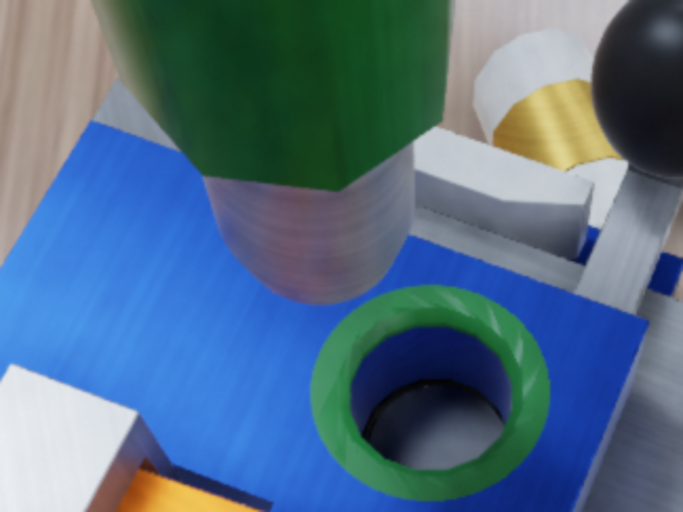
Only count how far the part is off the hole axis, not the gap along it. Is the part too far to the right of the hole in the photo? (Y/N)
N

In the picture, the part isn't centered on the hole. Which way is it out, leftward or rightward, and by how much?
Leftward, 8.5 mm

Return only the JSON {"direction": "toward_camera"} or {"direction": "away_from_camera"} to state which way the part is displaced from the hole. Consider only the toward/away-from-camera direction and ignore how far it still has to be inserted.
{"direction": "away_from_camera"}

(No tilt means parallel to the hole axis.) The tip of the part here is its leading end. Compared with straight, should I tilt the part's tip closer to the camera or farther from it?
Closer to the camera.

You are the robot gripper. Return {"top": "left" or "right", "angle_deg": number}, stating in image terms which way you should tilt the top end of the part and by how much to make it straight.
{"top": "left", "angle_deg": 3}
